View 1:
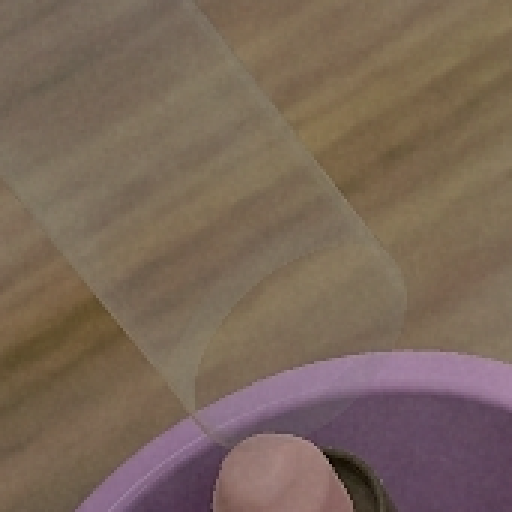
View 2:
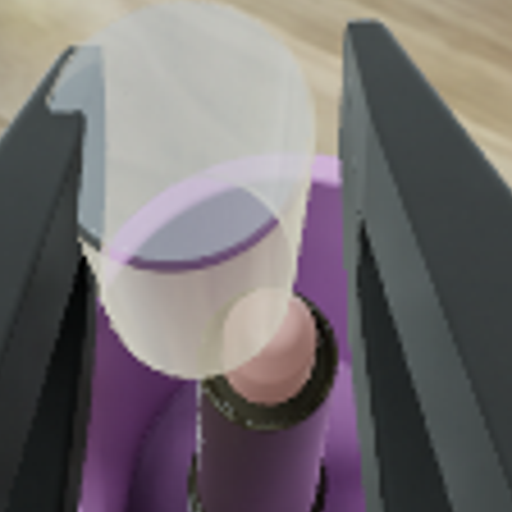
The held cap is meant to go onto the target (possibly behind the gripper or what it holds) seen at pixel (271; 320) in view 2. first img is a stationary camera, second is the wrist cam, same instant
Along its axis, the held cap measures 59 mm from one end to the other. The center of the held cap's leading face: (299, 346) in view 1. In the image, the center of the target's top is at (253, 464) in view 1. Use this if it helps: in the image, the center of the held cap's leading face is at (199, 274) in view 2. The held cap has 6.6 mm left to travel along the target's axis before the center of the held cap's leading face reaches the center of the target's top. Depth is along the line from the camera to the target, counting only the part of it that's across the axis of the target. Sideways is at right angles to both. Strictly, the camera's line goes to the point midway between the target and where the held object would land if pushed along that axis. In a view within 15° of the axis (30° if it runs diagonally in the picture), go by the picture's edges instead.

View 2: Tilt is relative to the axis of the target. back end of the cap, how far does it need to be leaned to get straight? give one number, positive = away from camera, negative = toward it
+13°
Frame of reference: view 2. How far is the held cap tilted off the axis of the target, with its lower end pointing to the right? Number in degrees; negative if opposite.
0
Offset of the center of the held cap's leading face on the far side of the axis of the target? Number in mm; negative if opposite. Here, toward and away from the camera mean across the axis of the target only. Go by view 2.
+1.5
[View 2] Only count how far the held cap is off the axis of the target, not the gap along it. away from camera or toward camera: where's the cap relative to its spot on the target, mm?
away from camera, 1.5 mm
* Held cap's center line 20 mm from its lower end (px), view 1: (168, 184)
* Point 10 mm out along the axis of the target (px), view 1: (208, 395)
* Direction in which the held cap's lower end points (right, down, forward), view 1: [0.45, 0.59, 0.67]
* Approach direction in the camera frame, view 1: [0.29, 0.52, 0.80]
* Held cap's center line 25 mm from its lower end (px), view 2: (196, 223)
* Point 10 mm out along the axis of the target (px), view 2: (275, 281)
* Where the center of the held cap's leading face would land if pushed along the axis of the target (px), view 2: (198, 299)
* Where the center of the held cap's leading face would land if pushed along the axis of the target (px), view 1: (328, 392)
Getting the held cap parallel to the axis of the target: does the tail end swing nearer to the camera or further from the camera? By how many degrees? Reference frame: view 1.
12° nearer
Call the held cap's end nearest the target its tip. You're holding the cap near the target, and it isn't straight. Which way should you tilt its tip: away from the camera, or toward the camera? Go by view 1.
away
